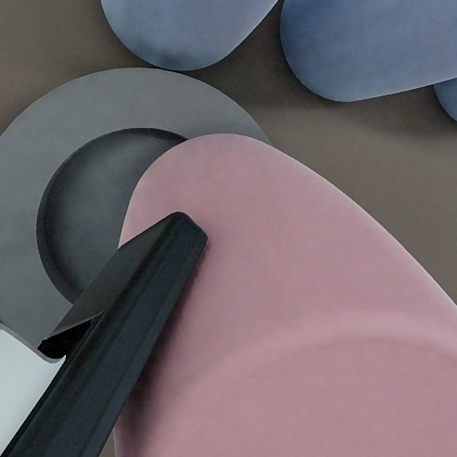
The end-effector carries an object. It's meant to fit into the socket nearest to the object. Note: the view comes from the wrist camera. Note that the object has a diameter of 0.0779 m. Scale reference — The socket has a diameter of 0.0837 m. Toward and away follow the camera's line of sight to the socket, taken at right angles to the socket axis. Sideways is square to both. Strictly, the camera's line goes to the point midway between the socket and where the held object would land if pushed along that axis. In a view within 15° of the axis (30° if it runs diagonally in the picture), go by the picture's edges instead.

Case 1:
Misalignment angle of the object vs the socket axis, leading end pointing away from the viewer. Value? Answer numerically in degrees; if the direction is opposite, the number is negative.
-0.5

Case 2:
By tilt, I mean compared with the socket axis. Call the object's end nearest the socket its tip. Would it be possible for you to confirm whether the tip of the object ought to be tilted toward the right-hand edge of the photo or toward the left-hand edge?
It ought to be tilted toward the left-hand edge.

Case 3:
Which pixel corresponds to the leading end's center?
[221, 227]

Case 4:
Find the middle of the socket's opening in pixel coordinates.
[143, 228]

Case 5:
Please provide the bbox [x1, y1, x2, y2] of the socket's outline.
[36, 127, 239, 325]

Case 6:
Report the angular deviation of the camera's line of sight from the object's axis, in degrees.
21.0 degrees

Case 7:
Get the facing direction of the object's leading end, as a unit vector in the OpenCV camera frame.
[-0.07, -0.15, 0.99]

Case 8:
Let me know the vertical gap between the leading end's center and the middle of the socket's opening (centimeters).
0.66 cm

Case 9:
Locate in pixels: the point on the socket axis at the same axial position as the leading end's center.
[144, 233]

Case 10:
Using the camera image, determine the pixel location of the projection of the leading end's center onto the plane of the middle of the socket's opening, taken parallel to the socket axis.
[217, 223]
